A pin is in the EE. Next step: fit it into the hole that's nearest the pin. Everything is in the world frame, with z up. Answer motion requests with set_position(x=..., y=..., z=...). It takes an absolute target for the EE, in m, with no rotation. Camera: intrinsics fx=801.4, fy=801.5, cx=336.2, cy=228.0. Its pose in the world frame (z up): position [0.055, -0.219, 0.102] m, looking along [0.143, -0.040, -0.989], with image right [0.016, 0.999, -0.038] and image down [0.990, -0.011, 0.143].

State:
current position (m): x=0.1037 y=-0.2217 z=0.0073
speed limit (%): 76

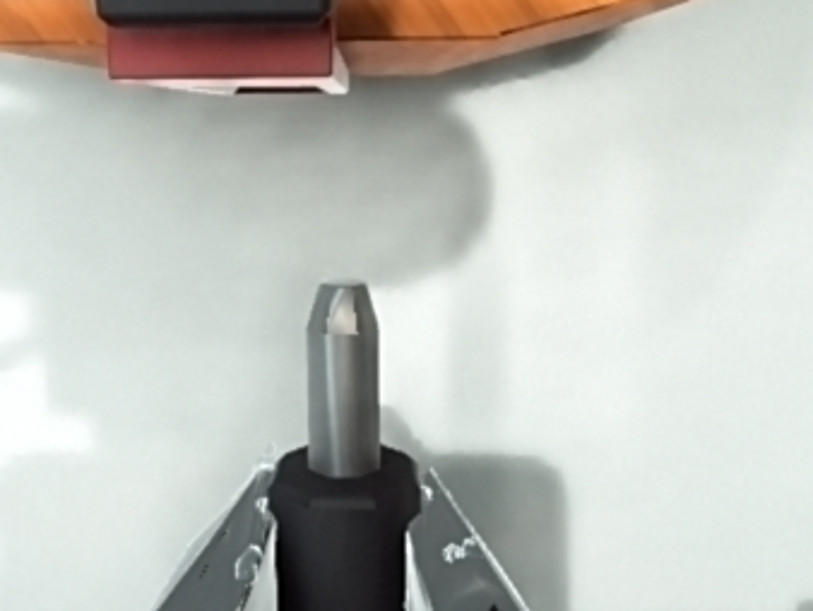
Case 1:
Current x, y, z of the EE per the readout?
x=0.1037 y=-0.2217 z=0.0073
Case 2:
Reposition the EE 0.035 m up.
set_position(x=0.1037, y=-0.2217, z=0.0423)
